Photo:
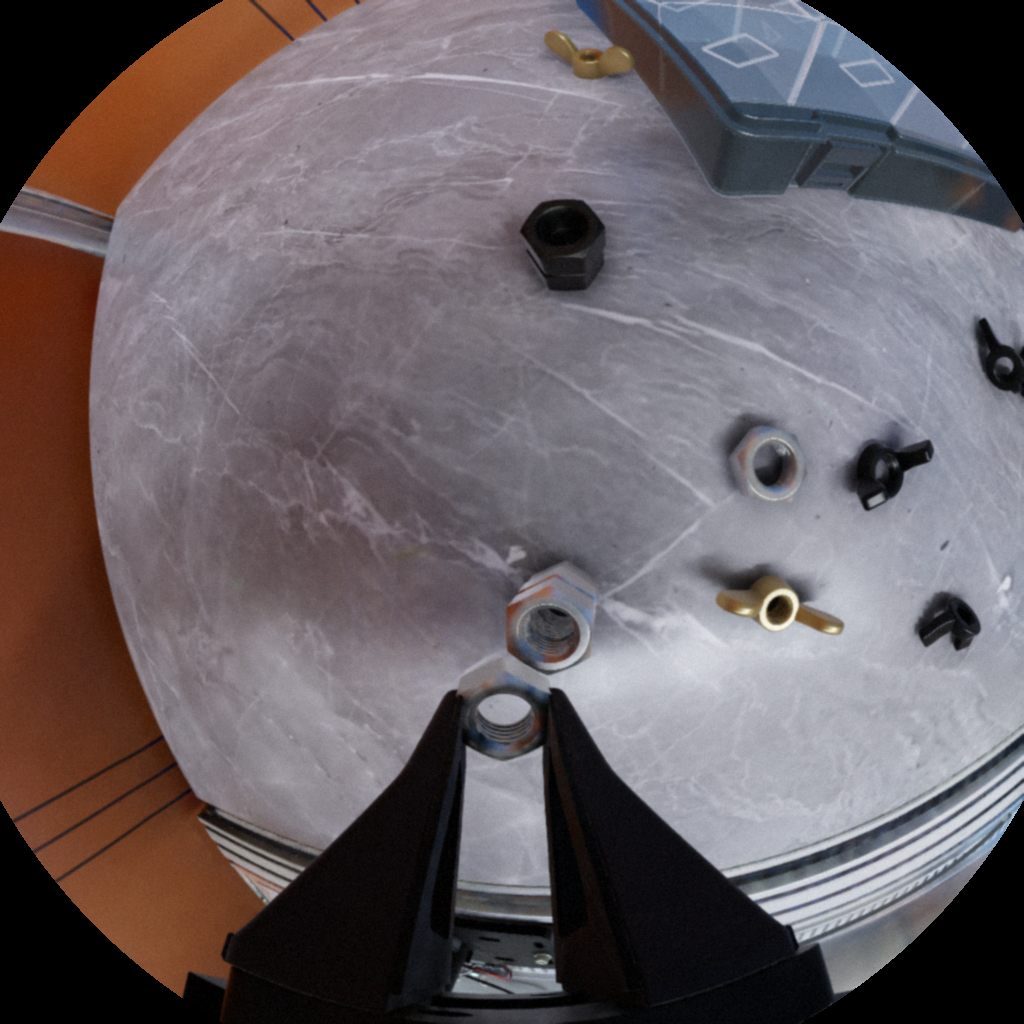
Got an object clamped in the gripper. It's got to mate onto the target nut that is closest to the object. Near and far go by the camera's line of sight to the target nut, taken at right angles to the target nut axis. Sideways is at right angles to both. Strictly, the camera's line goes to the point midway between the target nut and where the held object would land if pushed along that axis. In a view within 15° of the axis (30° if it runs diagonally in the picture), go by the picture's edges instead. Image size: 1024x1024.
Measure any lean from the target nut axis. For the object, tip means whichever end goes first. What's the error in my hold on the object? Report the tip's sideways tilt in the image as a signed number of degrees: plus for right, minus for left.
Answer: -13°
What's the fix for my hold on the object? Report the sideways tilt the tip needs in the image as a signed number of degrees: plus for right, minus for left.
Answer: 13°
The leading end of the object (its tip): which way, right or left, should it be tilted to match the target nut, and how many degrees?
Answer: Right, 13°
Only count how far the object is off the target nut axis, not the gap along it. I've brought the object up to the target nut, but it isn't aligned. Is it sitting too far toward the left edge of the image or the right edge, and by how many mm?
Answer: The left edge, 3.2 mm
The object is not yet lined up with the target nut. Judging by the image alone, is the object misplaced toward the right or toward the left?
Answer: Toward the left
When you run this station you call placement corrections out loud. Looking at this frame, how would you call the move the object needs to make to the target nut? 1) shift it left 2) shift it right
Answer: 2
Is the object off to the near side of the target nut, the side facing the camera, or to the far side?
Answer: far
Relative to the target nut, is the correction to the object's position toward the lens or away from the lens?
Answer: Toward the lens
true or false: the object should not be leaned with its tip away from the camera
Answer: true
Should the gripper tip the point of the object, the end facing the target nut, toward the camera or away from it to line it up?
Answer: Toward the camera
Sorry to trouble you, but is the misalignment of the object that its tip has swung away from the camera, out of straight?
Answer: Yes
